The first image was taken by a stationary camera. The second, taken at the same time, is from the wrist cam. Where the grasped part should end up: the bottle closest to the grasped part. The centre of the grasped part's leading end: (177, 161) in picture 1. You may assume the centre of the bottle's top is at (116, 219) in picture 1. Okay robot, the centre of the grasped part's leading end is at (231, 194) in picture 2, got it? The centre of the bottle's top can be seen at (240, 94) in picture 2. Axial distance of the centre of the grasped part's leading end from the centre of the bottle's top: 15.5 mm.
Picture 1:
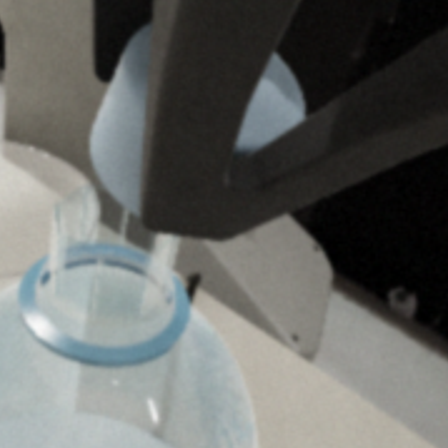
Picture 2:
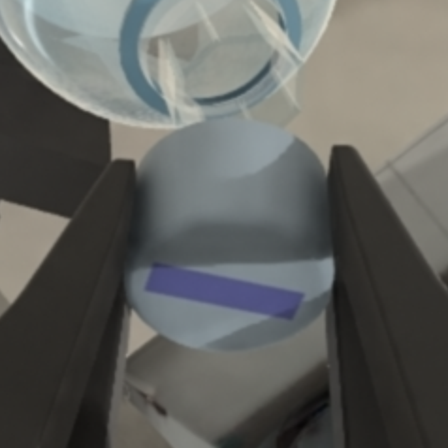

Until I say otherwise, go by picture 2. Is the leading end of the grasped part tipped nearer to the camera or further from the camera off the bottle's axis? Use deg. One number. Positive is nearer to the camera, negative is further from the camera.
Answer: 1

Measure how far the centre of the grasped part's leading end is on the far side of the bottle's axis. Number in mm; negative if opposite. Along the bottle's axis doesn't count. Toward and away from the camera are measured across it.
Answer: 4.5

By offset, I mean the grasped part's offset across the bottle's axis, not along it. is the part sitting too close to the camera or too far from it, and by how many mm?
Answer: too far from the camera, 4.5 mm

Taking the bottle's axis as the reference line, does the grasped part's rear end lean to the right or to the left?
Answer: Left

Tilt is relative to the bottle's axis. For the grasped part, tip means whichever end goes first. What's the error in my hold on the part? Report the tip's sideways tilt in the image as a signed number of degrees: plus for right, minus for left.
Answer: 17°
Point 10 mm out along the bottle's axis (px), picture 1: (123, 171)
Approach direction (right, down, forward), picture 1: [-0.11, 0.69, 0.71]
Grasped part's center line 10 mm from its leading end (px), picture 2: (230, 246)
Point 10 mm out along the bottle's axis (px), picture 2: (258, 128)
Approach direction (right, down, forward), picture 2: [-0.29, -0.43, 0.86]
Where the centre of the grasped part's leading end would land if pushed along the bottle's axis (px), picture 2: (207, 136)
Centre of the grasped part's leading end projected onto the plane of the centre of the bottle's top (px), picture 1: (161, 238)

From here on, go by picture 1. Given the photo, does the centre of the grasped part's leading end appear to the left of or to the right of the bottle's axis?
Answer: Right

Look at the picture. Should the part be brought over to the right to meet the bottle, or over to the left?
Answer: left
